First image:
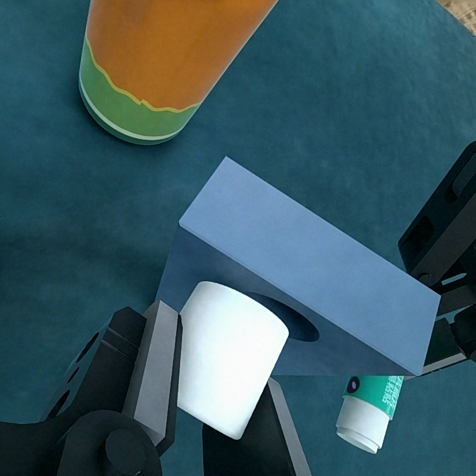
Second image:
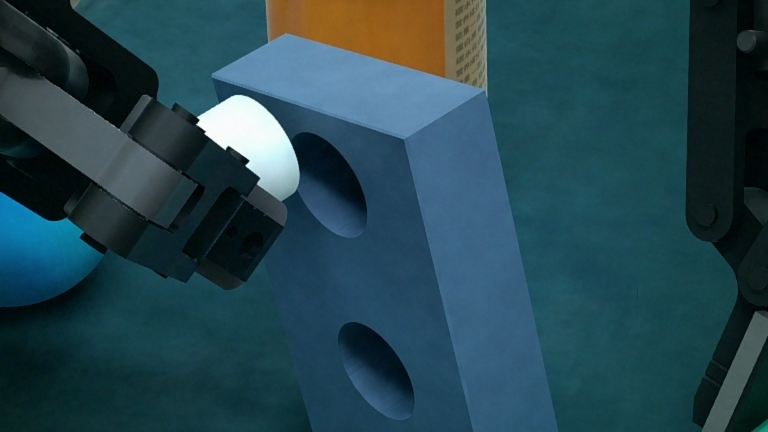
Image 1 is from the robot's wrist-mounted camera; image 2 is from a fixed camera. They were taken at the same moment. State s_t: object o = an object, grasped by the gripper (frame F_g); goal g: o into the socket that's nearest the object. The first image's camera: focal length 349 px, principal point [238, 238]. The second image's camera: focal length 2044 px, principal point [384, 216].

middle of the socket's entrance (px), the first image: [275, 317]
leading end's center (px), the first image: [241, 310]
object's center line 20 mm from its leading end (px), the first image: [199, 388]
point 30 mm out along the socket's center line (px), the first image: [224, 424]
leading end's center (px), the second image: [261, 145]
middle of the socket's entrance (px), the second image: [327, 185]
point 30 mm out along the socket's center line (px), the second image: [221, 249]
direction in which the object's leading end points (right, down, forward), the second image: [0.72, -0.49, 0.49]
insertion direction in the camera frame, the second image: [0.73, -0.46, 0.50]
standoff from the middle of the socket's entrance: 6 mm
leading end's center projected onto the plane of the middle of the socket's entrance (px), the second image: [284, 132]
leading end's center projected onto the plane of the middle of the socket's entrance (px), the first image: [253, 288]
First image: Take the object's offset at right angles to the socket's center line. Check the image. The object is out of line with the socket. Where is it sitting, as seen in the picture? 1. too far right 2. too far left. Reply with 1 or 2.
2
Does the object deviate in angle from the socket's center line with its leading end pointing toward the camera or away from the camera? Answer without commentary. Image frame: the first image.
toward
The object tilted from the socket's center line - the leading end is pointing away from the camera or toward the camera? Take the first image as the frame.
toward
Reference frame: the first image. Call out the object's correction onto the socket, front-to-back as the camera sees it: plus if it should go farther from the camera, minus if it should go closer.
+13 mm
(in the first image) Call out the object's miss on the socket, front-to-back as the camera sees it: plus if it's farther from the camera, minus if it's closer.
-13 mm
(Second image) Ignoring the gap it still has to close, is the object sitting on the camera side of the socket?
No
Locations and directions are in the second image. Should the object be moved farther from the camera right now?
No
